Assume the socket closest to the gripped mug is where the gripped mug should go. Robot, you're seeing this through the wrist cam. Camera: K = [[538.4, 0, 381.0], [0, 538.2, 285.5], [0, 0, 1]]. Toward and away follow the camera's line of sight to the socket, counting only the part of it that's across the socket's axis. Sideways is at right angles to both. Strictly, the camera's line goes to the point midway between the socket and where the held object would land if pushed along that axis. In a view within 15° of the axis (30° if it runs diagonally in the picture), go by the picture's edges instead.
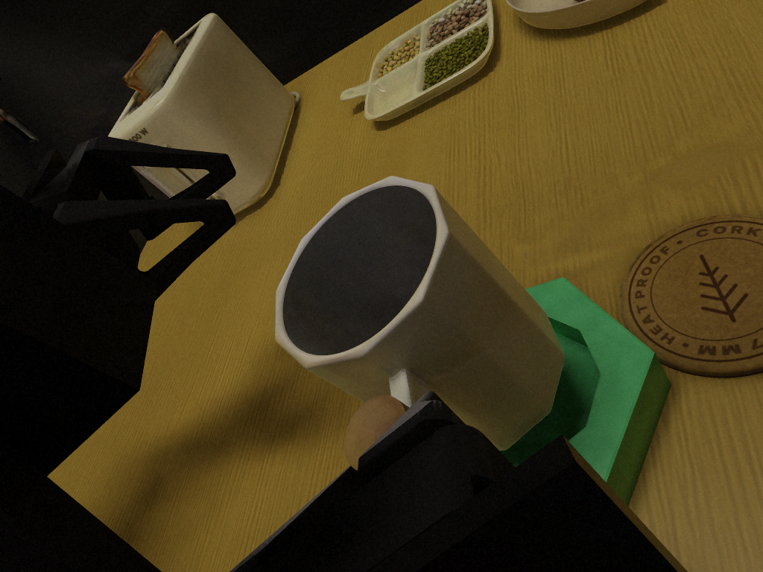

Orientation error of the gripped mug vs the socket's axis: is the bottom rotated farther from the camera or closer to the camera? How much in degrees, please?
Farther, 2 degrees
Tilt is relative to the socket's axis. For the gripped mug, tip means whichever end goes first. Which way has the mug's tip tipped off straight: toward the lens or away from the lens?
Away from the lens, by 2°.
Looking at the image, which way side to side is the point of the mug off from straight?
Right
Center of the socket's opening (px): (513, 384)
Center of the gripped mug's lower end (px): (484, 372)
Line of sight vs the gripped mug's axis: 36 degrees
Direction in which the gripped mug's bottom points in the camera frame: [0.60, 0.49, 0.64]
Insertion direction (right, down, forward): [0.56, 0.55, 0.62]
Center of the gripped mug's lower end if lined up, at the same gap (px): (492, 362)
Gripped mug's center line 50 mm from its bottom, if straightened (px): (433, 321)
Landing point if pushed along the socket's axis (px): (505, 394)
